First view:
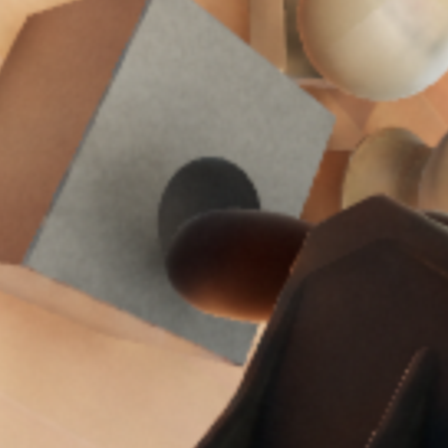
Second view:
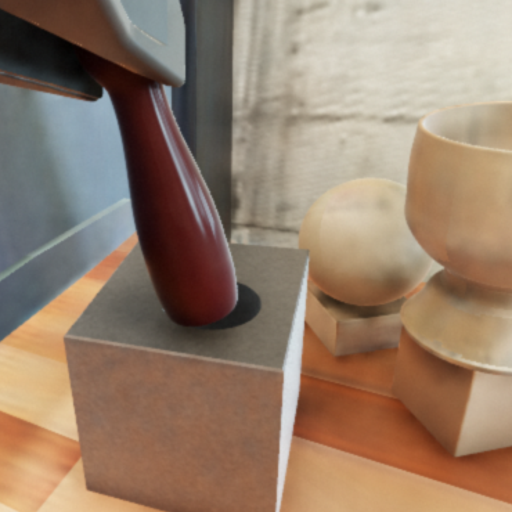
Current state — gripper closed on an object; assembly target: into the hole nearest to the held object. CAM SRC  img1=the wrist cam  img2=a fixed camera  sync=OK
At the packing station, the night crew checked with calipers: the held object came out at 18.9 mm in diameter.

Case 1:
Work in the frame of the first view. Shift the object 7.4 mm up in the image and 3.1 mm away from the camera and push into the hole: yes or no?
No. Tilt the object's rear end 13° away from the camera, pivoting on its leading end. Then make that move, and slide it straight in.

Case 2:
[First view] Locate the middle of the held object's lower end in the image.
(207, 260)

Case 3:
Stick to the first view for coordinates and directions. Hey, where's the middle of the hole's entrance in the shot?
(212, 220)

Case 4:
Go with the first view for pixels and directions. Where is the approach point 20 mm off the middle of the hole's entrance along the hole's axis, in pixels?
(283, 223)

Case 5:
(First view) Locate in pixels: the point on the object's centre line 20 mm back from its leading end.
(257, 265)

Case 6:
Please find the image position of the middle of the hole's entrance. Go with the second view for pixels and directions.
(210, 302)

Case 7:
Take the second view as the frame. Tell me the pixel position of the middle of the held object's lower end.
(202, 306)

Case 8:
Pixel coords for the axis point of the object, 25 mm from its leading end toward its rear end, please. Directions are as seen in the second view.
(173, 213)

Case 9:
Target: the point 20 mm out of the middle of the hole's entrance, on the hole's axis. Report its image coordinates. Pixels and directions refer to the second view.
(209, 229)

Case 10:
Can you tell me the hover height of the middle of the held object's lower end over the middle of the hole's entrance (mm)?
3.6 mm

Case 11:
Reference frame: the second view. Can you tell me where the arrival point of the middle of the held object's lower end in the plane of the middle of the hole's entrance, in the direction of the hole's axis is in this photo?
(202, 319)

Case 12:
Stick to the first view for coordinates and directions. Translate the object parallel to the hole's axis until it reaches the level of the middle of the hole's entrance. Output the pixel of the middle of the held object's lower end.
(196, 259)

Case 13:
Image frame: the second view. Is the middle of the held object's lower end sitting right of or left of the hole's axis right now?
Left
